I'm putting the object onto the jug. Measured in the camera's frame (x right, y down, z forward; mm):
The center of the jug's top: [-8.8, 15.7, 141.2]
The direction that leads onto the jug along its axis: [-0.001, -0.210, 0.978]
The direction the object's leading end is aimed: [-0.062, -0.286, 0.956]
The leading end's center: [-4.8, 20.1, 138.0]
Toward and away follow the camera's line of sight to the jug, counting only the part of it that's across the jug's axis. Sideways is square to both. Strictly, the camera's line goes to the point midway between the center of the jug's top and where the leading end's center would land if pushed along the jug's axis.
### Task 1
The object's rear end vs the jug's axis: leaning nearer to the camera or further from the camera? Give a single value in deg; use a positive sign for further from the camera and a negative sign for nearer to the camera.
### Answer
4
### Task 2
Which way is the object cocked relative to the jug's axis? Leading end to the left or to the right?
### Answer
left
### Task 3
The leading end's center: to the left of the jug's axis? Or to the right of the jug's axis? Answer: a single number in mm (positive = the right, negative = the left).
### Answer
4.5
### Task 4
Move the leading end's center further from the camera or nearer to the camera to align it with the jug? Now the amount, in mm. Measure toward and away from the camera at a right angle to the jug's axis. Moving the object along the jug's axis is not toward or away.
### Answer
nearer, 3.0 mm
